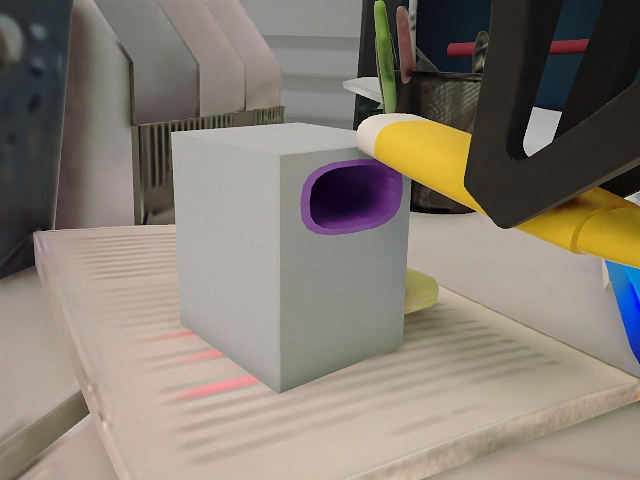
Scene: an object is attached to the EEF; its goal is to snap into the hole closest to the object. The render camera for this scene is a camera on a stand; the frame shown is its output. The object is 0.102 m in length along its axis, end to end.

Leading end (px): [388, 132]
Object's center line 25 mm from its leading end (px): [452, 160]
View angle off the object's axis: 45 deg
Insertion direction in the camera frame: [-0.65, -0.22, 0.73]
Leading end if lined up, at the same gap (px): [358, 197]
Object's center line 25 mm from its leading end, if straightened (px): [460, 142]
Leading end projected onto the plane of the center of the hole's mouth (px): [384, 131]

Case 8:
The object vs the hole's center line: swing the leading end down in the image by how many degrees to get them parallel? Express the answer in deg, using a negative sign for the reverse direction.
11

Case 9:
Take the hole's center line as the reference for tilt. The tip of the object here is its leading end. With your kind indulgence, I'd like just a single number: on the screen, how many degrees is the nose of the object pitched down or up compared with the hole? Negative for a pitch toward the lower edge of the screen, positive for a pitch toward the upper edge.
+11°

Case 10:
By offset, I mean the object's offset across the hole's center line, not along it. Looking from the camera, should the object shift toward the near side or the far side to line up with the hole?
Near side

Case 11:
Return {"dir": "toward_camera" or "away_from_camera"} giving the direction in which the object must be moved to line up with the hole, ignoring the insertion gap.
{"dir": "toward_camera"}

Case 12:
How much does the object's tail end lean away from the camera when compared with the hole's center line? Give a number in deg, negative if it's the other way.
-2

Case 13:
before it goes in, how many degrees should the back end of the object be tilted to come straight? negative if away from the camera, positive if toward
-2°
